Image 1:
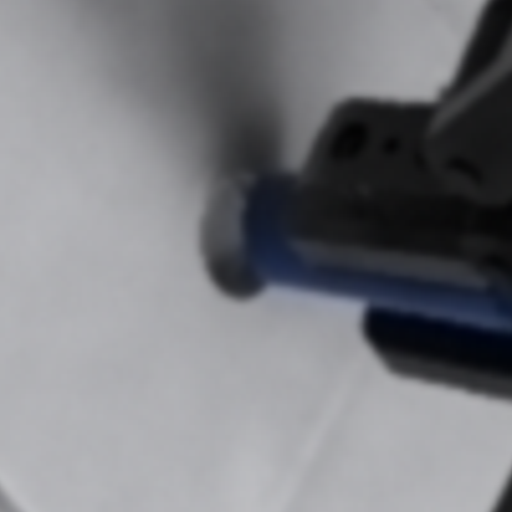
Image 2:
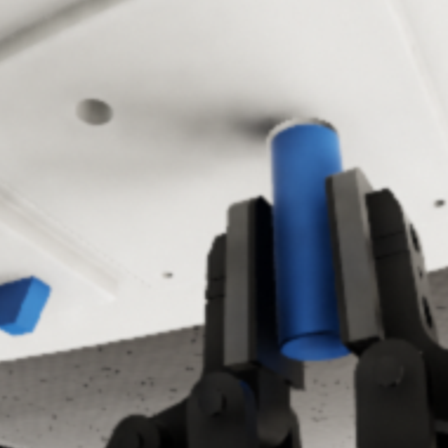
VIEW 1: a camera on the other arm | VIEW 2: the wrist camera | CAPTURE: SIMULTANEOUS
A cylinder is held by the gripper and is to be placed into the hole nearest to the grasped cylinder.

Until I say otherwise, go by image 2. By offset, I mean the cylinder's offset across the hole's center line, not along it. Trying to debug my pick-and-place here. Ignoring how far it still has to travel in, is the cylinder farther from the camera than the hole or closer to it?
Closer

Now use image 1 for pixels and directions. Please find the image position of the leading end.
[277, 227]

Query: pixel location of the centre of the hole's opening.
[242, 236]

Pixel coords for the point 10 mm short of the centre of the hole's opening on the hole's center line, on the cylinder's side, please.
[289, 243]

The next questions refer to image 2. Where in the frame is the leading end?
[304, 144]

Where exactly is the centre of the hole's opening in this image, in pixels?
[302, 141]

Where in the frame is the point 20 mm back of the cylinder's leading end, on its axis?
[310, 219]

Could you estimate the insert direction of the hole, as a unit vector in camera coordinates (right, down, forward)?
[-0.06, -0.82, 0.57]

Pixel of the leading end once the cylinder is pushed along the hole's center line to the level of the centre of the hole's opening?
[303, 131]

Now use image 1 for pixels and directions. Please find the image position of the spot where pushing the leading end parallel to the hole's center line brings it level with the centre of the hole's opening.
[258, 224]
